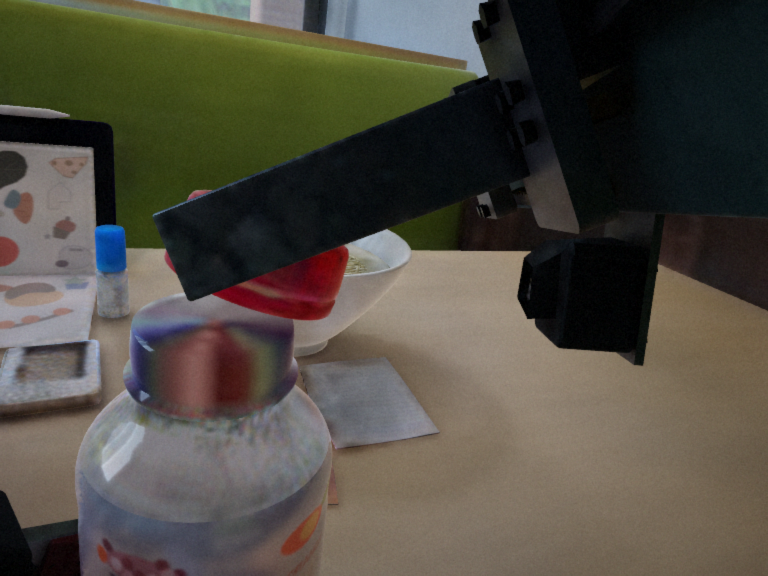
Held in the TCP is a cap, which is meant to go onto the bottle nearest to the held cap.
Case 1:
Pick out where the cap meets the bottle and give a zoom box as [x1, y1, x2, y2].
[70, 110, 450, 490]
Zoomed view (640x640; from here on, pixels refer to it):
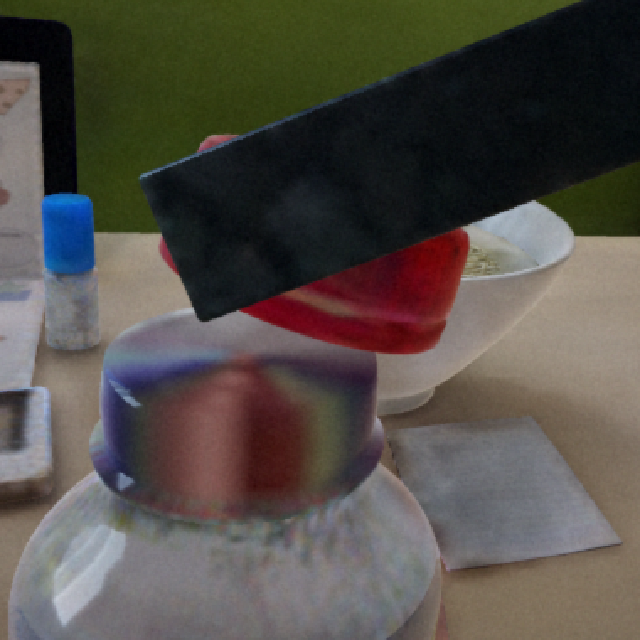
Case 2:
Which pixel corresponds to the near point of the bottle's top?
(239, 419)
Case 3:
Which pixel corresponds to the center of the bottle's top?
(246, 353)
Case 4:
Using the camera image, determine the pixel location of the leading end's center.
(304, 293)
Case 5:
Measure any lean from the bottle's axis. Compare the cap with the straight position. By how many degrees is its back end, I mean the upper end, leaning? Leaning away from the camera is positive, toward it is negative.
+7°
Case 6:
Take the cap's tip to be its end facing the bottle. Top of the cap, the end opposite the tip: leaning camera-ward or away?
Away
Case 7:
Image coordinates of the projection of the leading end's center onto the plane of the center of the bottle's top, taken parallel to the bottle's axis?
(302, 333)
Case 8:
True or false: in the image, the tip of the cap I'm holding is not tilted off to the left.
False
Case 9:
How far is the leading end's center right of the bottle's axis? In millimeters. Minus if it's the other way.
7.6
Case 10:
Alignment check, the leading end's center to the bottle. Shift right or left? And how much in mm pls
Left, 7.6 mm
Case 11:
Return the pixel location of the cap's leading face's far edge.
(297, 259)
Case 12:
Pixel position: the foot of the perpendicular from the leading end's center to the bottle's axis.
(247, 311)
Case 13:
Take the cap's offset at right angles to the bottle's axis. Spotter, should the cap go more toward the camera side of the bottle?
Yes
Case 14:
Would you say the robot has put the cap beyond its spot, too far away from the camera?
Yes
